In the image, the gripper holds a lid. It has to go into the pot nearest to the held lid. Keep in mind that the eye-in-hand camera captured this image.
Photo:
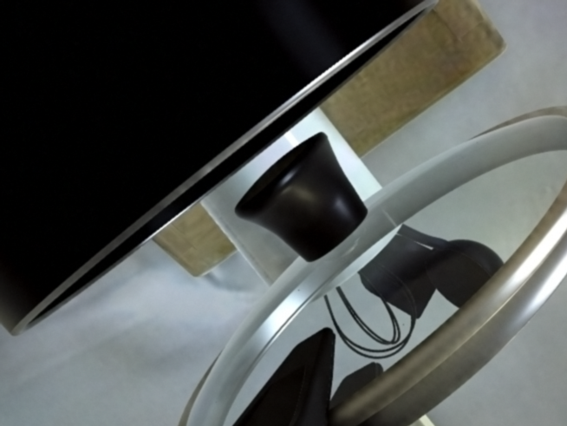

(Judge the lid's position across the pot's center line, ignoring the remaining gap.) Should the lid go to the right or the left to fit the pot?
It should go to the left.

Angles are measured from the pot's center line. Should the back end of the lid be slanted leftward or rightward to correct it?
It should be slanted leftward.

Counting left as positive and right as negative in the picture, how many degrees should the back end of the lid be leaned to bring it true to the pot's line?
2°

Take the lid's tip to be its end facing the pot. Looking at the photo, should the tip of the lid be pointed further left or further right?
It should be pointed further right.
